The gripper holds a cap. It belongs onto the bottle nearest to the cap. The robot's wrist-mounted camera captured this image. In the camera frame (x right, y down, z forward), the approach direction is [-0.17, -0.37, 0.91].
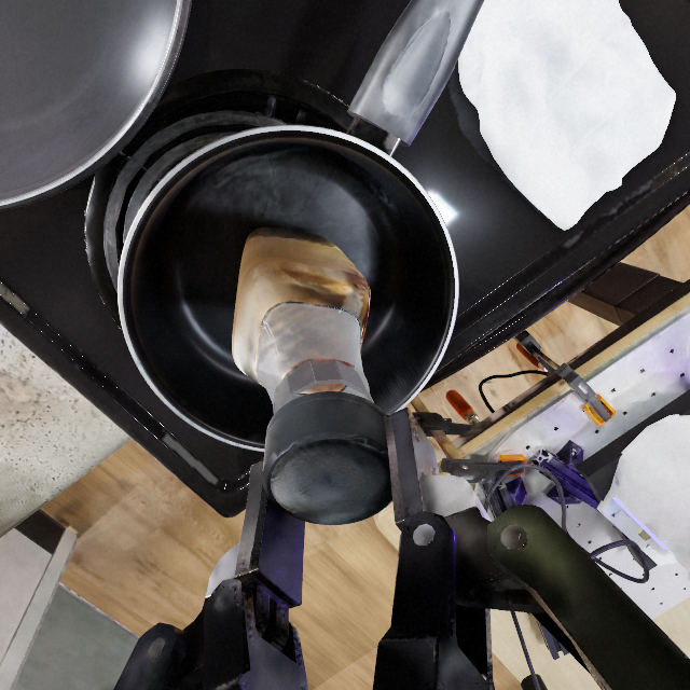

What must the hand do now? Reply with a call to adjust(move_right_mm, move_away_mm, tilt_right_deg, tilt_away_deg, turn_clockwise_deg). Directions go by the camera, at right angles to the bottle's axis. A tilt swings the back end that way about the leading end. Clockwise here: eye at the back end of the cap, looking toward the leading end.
adjust(-0.1, -0.1, 9, -10, 0)
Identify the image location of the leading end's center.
[330, 437]
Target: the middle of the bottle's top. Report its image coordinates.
[327, 426]
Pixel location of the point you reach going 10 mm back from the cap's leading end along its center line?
[331, 461]
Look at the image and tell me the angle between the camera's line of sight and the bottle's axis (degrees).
32
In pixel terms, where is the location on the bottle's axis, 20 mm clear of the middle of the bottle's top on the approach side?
[337, 462]
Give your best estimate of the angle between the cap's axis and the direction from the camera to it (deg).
44
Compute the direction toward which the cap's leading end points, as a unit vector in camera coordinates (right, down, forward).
[-0.04, -0.55, 0.84]
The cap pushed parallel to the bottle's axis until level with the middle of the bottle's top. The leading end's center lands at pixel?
[328, 427]
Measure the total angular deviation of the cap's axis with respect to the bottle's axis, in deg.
14
